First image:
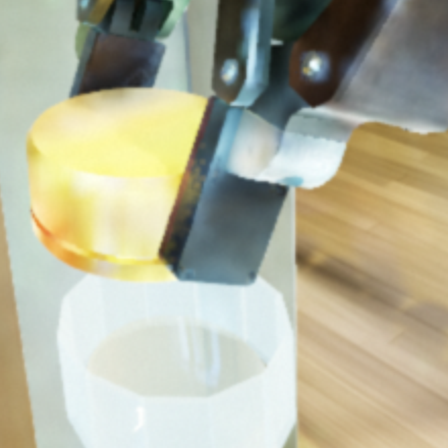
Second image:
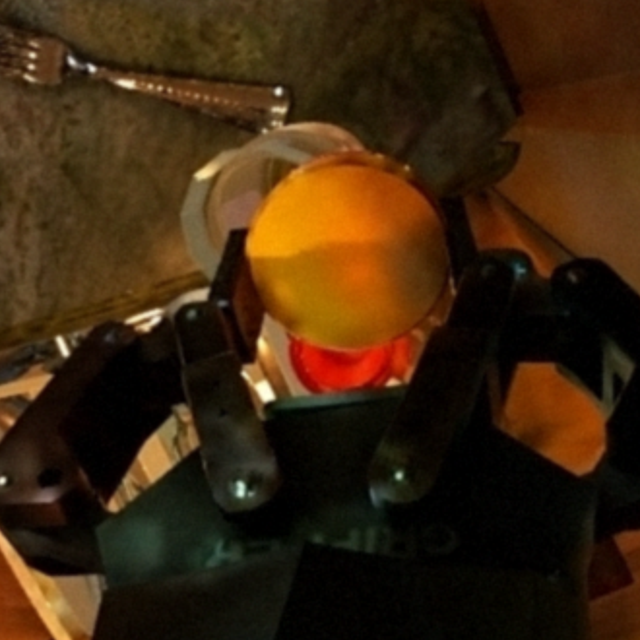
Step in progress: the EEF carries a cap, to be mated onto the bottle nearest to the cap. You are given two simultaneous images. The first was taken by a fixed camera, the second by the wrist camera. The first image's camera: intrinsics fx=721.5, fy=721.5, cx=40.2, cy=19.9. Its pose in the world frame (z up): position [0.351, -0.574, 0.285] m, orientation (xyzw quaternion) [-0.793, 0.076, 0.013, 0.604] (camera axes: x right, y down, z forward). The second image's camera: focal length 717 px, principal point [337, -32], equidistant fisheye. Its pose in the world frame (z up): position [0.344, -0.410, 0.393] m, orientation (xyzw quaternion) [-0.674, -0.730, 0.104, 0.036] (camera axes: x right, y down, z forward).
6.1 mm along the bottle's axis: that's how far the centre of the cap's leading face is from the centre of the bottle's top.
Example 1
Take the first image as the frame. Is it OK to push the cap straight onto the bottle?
Not yet. Move the cap 5.1 mm right and 27.9 mm to the near side. Then push it straight on.
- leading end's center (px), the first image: [139, 217]
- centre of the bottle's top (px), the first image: [170, 314]
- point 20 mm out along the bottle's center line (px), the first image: [164, 230]
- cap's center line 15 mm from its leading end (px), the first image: [137, 160]
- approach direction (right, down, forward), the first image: [0.11, 0.96, 0.27]
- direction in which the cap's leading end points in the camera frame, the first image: [0.08, 0.96, 0.26]
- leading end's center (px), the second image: [351, 240]
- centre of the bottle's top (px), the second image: [257, 223]
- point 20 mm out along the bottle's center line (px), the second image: [243, 234]
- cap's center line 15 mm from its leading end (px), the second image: [348, 252]
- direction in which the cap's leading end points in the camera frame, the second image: [0.08, 0.16, 0.98]
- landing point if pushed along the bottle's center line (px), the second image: [353, 237]
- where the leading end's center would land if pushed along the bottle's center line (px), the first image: [141, 239]
